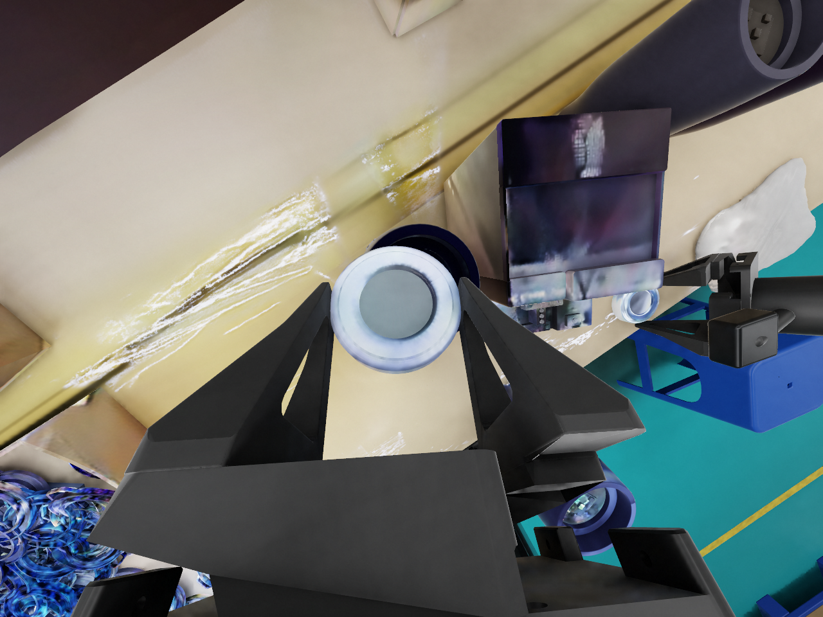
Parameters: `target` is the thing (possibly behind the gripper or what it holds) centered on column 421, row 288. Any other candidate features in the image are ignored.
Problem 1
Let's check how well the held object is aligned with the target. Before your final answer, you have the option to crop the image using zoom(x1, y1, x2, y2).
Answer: zoom(280, 190, 570, 480)
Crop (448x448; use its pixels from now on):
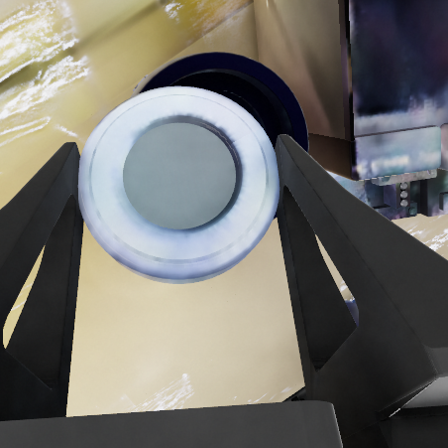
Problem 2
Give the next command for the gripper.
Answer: Swing the held object's tail end 4° right and 30° toward the bottom of the picture, pivoting on its leading end. Move the held object 17 mm right and 9 mm toward the top of the picture. Then guide it straight in.
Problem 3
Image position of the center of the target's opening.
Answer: (217, 151)
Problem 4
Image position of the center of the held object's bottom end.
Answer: (179, 188)
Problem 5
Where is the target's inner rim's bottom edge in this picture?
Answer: (217, 228)
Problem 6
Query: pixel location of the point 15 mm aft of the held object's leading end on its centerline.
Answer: (179, 172)
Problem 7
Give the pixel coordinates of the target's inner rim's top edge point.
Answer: (218, 68)
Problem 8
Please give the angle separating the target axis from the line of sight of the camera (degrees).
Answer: 12°
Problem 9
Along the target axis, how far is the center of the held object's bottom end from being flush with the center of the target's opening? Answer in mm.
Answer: Unclear from nearly end-on: roughly 15 to 32 mm. A side view would settle it.
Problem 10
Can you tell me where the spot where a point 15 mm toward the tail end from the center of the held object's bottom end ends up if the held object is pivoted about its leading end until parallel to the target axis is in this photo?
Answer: (184, 199)
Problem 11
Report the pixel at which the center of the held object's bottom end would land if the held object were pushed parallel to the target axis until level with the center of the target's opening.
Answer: (174, 174)
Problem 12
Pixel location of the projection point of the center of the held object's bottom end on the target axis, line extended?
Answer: (232, 161)
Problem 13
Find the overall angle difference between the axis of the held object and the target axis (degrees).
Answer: 30°
